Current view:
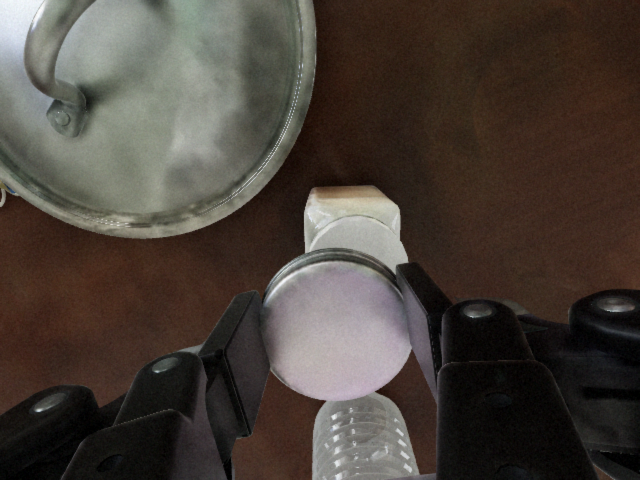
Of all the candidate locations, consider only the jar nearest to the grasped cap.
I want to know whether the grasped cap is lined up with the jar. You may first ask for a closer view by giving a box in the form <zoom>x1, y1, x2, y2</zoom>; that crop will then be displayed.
<zoom>240, 160, 510, 430</zoom>
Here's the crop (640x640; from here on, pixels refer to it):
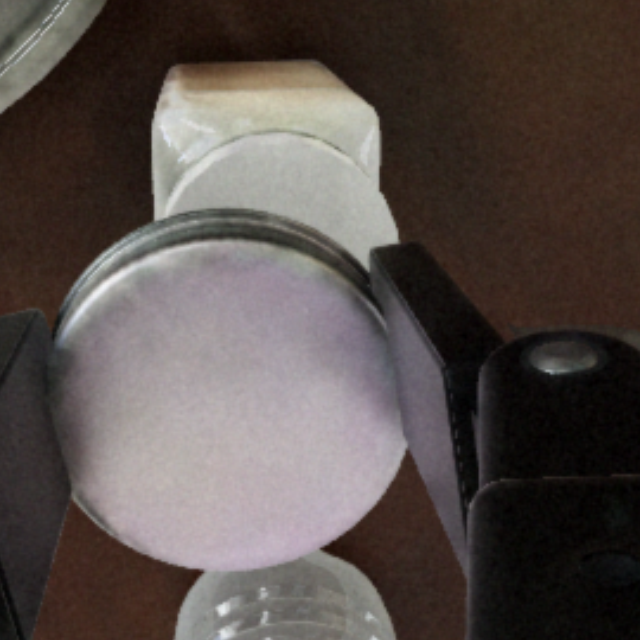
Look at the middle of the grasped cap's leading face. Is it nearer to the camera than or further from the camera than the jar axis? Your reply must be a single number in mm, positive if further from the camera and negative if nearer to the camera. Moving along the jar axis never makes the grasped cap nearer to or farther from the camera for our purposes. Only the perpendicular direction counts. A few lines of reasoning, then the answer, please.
Leading end at (224, 374), jar at (279, 261)
Gap along the axis ≈ 32.8 mm
Pushed straight on, it lands at (218, 284)
Its miss has a component of 12.6 px further from the camera
Scale that way ≈ 5.91 px/mm
Offset = 12.6 / 5.91 = 2.1 mm
So: 2.1
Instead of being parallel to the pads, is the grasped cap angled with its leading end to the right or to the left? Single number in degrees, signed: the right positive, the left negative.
0
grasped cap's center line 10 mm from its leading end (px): (226, 414)
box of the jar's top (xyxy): [158, 143, 400, 372]
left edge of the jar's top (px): (159, 281)
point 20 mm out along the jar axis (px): (291, 308)
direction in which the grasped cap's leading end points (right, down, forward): [0.02, -0.26, 0.96]
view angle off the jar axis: 19°
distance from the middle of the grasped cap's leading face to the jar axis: 10.4 mm
